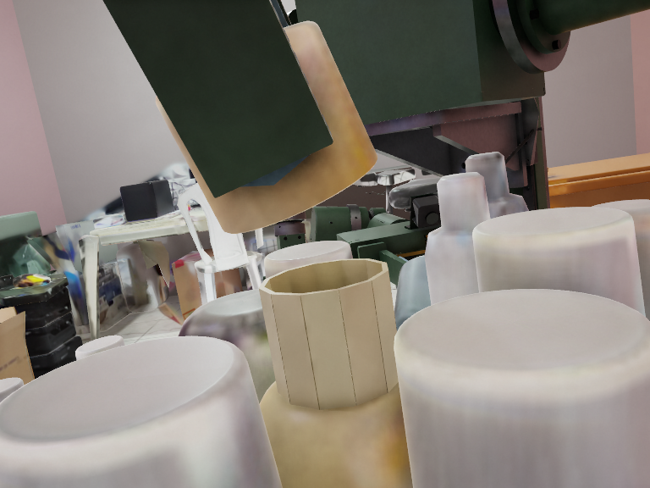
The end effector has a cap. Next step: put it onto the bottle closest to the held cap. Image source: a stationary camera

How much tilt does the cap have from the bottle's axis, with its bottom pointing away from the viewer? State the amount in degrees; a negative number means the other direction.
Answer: 8
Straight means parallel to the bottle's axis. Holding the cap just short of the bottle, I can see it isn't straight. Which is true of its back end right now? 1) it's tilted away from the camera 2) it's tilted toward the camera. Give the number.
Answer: 2
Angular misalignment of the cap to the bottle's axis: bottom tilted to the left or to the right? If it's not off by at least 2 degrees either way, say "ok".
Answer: Right
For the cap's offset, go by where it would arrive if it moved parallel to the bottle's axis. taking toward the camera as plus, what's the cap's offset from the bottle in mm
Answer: +8 mm
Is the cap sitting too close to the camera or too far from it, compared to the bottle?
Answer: Too close
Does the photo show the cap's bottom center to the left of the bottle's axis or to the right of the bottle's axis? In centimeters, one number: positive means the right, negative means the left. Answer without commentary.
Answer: -0.3
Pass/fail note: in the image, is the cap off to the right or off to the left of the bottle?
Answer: Off to the left
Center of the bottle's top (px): (324, 274)
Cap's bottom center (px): (300, 192)
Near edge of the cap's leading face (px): (305, 211)
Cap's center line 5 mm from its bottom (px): (290, 173)
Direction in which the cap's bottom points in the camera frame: [0.41, 0.86, 0.30]
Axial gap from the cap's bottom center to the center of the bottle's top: 2.2 cm
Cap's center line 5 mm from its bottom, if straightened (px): (296, 171)
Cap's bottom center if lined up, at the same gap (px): (310, 188)
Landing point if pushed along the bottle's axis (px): (315, 284)
